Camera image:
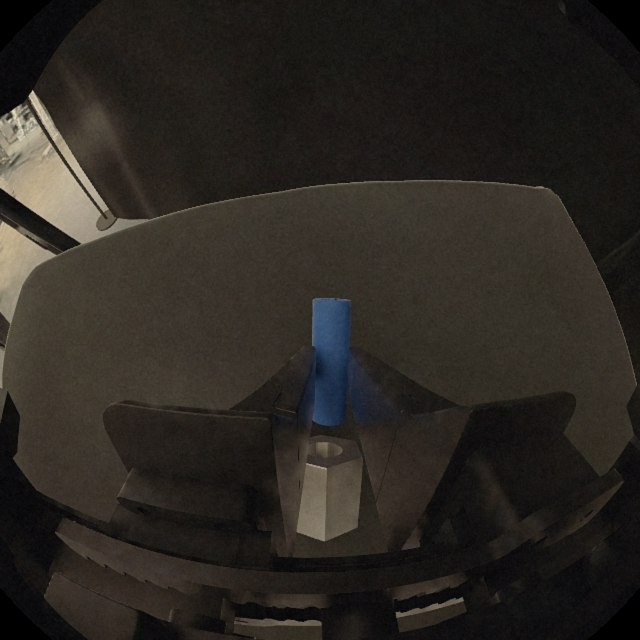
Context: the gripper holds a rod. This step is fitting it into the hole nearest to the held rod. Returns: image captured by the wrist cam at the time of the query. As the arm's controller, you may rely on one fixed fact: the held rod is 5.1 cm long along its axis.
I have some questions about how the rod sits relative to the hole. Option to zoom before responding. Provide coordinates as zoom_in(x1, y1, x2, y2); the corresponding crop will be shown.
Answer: zoom_in(170, 300, 420, 550)
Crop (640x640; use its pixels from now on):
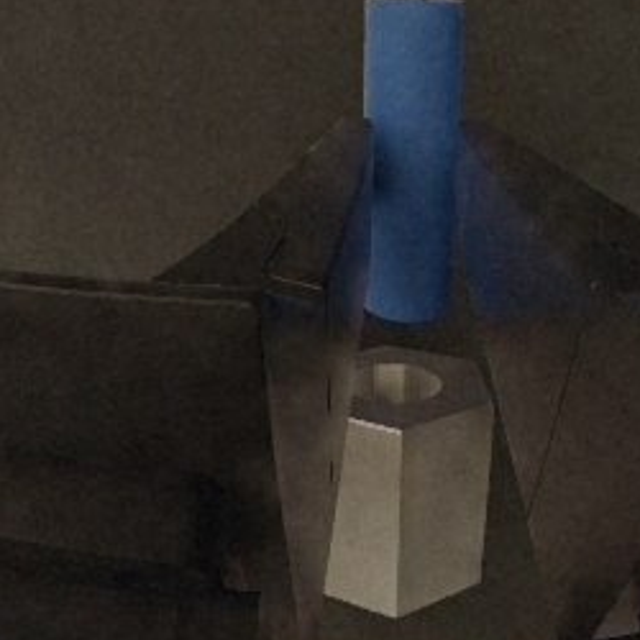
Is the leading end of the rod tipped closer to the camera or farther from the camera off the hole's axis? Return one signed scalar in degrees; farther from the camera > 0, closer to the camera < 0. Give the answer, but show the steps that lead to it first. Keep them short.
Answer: If it were straight, the rod would be seen about 71° from end-on
It's seen about 62° from end-on
Its tail end leans 71 - 62 = 9° closer to the camera, so its leading end points farther from the camera
Answer: 9
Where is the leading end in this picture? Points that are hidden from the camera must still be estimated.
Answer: (407, 306)
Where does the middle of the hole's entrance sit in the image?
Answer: (393, 382)
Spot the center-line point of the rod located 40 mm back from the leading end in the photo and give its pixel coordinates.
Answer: (413, 67)
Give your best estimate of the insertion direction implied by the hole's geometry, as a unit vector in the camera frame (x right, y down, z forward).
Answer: [-0.02, 1.00, -0.02]
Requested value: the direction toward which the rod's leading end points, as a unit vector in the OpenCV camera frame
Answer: [-0.02, 0.99, 0.15]
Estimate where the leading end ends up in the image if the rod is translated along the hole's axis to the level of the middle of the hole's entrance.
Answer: (405, 386)
